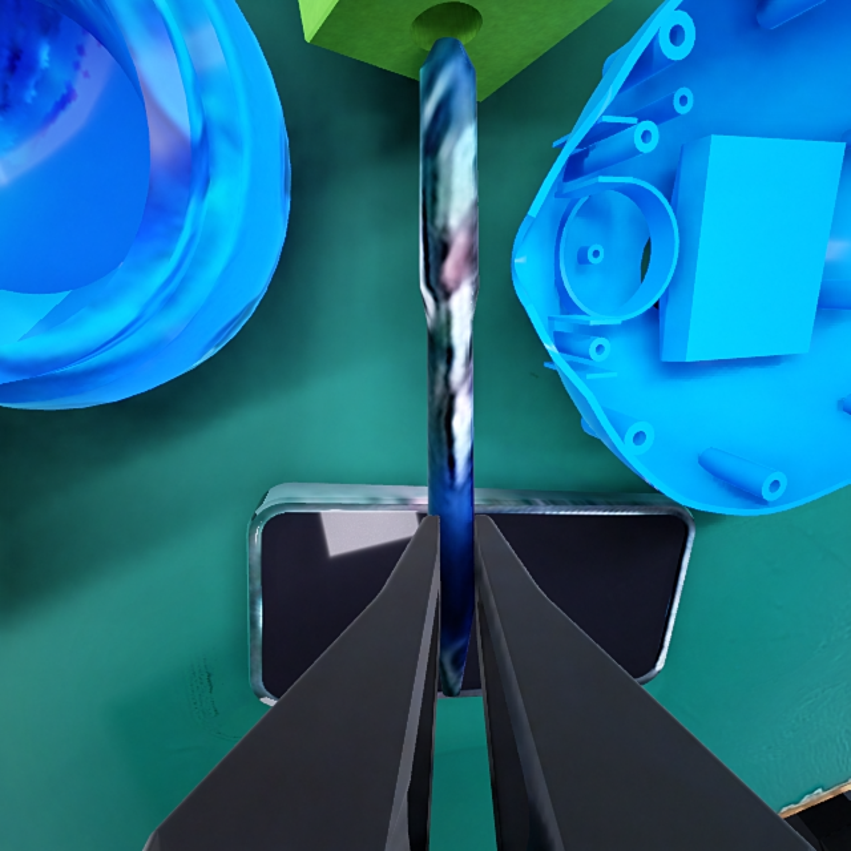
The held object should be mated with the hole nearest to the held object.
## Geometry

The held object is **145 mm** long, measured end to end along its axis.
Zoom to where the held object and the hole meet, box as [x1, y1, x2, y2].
[270, 0, 630, 360]
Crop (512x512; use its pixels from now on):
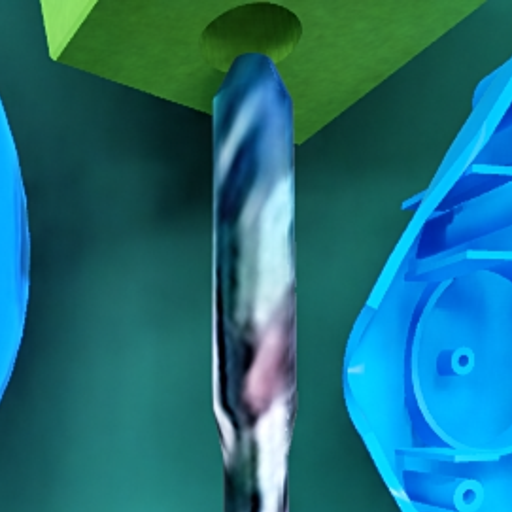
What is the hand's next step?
Swing the held object's back end 9° right, pivoting on its leading end. Shift the held object 1.9 mm to the near side. Then slide it straight in.
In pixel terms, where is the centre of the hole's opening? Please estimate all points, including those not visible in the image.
[249, 40]
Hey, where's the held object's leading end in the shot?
[253, 62]
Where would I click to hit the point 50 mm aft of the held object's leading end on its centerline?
[255, 404]
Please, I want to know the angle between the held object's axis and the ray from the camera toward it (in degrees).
58°
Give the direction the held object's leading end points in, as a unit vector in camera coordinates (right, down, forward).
[-0.01, -1.00, -0.08]
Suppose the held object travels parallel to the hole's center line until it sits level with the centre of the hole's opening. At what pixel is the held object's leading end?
[250, 49]
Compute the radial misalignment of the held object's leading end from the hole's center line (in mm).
1.9 mm
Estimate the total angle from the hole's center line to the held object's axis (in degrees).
9°
